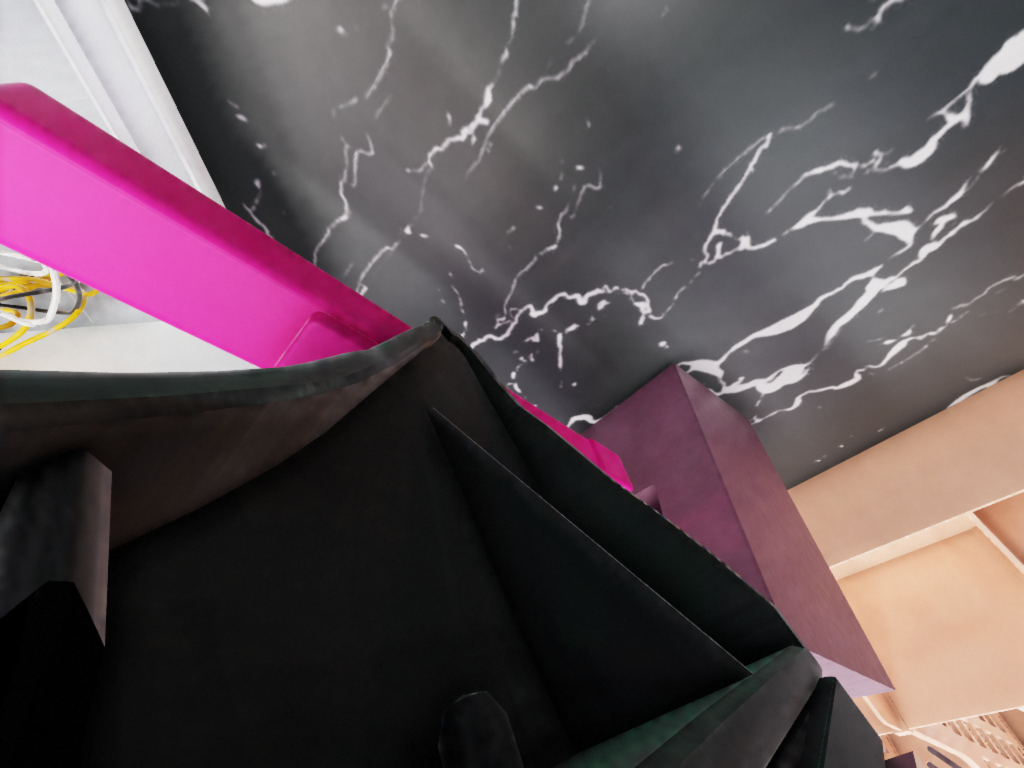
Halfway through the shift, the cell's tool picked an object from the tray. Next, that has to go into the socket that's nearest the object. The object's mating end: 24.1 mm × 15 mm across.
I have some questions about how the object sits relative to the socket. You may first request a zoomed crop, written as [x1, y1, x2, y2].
[560, 410, 730, 580]
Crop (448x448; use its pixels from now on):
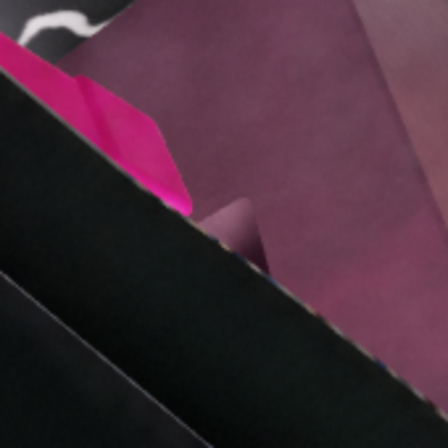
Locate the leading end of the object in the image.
(104, 215)
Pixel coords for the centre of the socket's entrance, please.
(182, 300)
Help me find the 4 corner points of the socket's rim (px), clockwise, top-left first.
(99, 281), (248, 193), (283, 323), (115, 407)
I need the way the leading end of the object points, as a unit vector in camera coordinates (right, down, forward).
[0.72, 0.47, 0.51]
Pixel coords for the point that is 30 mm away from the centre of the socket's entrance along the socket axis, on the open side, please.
(13, 213)
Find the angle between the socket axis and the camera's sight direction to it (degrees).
46.6 degrees
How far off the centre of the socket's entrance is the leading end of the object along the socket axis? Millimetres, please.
19.1 mm
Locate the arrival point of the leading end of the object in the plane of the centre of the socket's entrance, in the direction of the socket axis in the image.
(207, 271)
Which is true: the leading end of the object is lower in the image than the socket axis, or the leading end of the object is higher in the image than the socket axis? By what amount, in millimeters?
higher, 4.9 mm
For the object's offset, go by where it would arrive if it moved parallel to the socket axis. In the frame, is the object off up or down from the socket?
up
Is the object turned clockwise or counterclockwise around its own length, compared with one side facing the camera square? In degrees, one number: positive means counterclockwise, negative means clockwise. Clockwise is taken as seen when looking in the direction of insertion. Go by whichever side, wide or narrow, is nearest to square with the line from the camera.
-33.8
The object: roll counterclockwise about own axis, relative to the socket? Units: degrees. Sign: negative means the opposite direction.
8.5
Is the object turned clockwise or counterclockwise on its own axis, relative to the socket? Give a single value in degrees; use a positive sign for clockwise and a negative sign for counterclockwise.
-8.5
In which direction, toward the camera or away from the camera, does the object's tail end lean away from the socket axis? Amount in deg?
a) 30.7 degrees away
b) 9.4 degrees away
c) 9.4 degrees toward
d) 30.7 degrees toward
c
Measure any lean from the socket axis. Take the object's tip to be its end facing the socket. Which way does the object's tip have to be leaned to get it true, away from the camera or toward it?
Toward
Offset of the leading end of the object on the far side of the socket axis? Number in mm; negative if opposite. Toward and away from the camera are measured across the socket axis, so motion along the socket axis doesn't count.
-2.0
